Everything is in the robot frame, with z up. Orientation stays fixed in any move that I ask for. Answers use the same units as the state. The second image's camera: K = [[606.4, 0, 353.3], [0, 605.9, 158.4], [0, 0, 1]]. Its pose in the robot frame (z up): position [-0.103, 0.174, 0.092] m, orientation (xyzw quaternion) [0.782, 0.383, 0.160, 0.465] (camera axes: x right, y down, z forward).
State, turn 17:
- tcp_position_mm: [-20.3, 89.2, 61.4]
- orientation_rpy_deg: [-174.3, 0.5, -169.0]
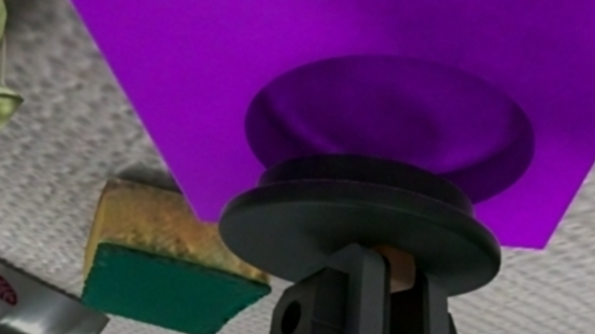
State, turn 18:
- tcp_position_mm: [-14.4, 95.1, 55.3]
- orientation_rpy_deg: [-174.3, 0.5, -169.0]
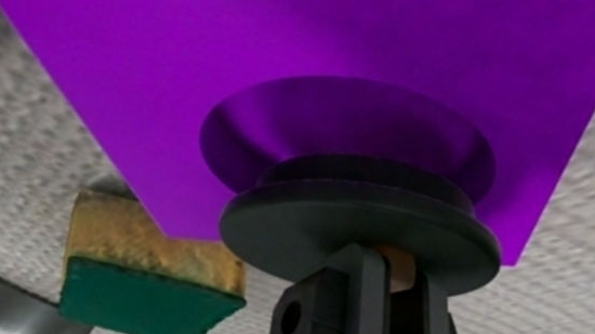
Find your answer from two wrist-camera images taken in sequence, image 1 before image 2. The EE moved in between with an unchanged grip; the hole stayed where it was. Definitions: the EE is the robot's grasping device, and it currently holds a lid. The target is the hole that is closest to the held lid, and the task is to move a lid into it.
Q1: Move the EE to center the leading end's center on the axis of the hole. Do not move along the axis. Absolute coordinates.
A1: [-23.4, 97.1, 55.3]
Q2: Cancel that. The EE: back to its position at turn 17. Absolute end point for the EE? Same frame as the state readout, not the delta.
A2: [-20.3, 89.2, 61.4]
